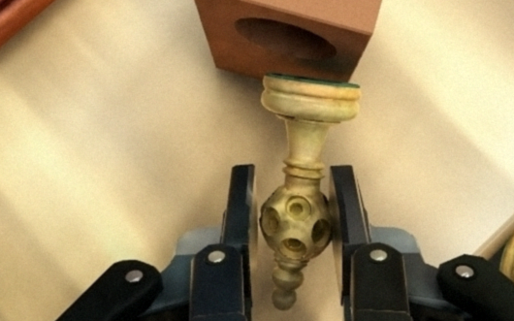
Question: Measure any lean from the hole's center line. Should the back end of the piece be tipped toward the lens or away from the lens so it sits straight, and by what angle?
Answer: Toward the lens, 14°

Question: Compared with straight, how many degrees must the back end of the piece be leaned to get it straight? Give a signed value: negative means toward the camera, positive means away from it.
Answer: -14°

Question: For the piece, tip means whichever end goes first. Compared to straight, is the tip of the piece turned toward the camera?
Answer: Yes

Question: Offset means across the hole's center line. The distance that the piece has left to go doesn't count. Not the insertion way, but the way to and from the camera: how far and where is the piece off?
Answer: 12 mm too far from the camera

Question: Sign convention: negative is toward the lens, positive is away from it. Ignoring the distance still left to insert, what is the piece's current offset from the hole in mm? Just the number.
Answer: 12

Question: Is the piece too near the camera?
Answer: No

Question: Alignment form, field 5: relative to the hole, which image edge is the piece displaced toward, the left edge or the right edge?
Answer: Right edge

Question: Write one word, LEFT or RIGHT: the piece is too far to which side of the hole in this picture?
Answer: RIGHT

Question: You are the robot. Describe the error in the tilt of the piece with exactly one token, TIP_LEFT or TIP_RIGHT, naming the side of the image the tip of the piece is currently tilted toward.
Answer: TIP_LEFT

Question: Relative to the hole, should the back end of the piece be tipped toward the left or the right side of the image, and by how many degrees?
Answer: Toward the left side, 9 degrees

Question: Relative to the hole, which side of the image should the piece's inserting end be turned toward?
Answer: Right
